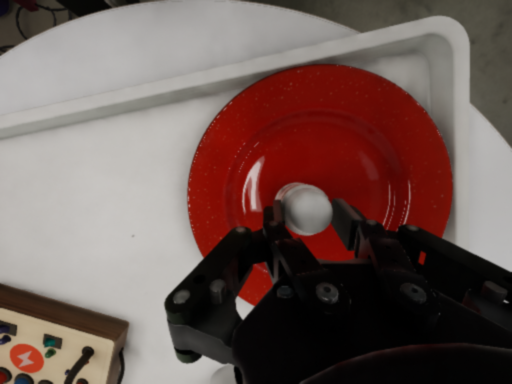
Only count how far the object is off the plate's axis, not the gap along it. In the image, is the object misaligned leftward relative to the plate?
Yes

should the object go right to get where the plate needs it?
yes

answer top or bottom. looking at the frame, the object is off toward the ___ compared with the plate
bottom

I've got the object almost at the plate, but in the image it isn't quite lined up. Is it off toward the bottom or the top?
bottom

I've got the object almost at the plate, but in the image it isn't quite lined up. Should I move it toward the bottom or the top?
top

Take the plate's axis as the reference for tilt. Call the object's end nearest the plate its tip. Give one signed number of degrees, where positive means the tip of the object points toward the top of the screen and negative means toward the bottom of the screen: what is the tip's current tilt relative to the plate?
-11

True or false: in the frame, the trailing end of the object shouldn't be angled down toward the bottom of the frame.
False

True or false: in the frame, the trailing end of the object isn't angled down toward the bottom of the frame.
True
